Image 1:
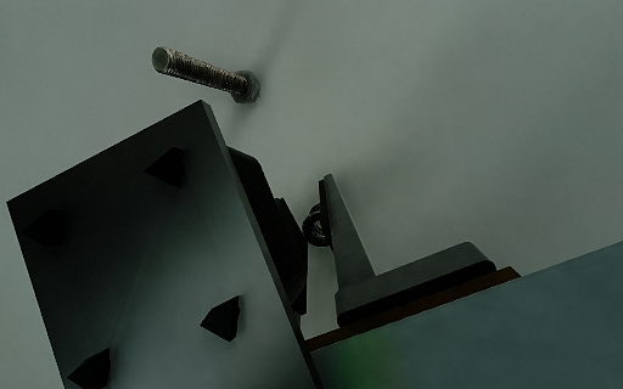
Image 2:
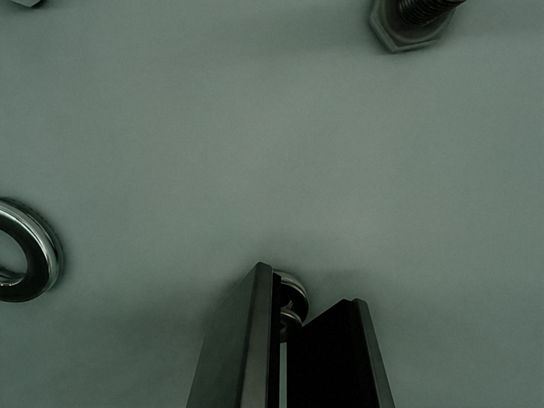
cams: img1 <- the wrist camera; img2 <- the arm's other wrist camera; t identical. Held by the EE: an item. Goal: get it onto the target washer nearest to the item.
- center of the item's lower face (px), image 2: (268, 322)
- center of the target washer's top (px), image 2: (276, 308)
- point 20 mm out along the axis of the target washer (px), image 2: (271, 362)
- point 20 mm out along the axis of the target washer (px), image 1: (312, 231)
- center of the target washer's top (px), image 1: (325, 221)
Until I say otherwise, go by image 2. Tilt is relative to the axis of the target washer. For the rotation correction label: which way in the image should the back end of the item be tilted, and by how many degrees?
Left, 4.7°
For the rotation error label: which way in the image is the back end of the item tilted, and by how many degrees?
Right, 4.7°
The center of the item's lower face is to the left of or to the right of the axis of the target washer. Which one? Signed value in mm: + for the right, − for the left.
-2.1
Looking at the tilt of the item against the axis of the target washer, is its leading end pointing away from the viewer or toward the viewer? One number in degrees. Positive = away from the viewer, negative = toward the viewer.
-20.7
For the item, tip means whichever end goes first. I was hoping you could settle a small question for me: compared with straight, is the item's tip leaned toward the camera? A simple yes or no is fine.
Yes
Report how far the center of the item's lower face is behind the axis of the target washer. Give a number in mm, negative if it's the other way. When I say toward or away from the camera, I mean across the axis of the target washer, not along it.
+1.2
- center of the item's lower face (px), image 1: (321, 228)
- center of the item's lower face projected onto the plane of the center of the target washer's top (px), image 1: (324, 225)
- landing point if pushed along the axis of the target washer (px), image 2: (269, 310)
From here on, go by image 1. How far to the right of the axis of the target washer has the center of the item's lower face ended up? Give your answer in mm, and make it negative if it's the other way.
-0.4
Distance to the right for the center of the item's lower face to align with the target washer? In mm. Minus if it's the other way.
+0.4
